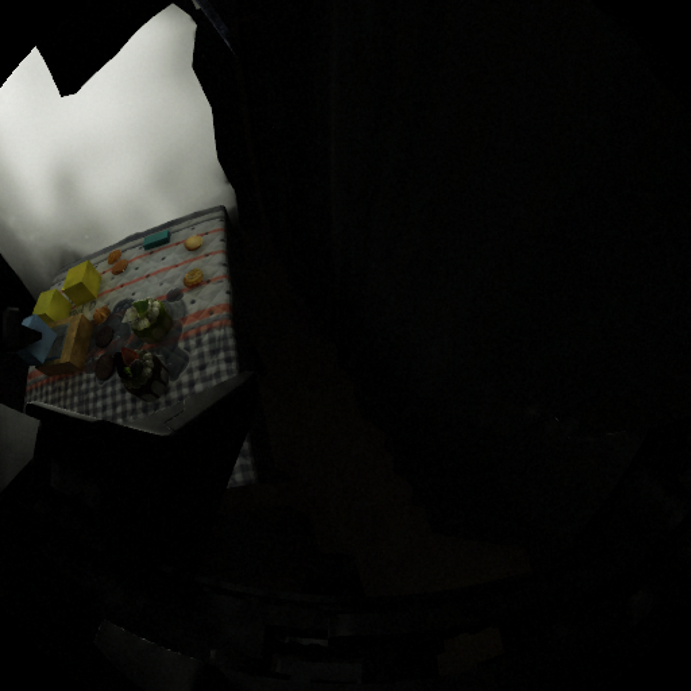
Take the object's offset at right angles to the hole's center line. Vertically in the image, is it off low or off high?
Low
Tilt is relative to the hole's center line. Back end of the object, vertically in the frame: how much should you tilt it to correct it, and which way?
5°, down
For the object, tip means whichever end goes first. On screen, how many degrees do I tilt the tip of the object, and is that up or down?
5°, up
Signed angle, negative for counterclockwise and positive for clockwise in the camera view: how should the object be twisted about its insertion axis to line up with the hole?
-7°
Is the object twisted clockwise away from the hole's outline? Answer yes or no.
Yes
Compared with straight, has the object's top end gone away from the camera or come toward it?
Away
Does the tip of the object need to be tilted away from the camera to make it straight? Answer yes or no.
yes
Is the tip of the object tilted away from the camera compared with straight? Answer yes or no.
no
